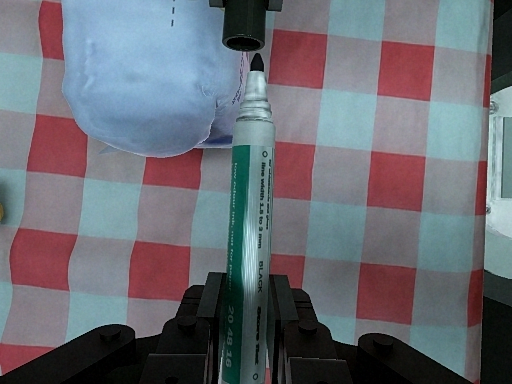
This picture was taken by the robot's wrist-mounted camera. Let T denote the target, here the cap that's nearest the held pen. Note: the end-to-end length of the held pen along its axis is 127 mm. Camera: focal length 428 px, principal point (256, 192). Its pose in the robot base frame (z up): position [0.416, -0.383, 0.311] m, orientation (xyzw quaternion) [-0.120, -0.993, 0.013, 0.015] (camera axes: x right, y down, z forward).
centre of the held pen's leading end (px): (257, 53)
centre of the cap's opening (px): (243, 44)
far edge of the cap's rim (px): (243, 50)
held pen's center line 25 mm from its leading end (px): (254, 120)
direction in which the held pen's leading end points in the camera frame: [0.04, -1.00, 0.04]
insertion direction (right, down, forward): [0.05, -1.00, 0.03]
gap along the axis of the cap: 4.0 mm
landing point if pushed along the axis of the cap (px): (258, 42)
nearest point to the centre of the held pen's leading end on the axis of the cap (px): (242, 54)
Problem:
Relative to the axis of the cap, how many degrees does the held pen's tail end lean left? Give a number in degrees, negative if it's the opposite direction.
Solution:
-1
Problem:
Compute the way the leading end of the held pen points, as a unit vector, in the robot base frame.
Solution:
[-0.28, -0.96, -0.01]
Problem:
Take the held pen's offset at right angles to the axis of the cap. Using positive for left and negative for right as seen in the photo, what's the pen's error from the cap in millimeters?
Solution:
-5.5 mm
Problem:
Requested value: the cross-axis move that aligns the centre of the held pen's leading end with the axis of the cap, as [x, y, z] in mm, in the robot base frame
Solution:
[5.3, -1.6, -2.2]
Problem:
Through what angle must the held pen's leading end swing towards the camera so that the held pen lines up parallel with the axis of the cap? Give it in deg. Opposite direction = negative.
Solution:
1
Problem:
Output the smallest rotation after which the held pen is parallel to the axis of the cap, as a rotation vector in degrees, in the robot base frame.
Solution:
[-1, 0, -1]
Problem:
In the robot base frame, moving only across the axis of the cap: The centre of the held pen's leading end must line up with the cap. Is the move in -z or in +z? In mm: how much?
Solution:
2.2 mm -z
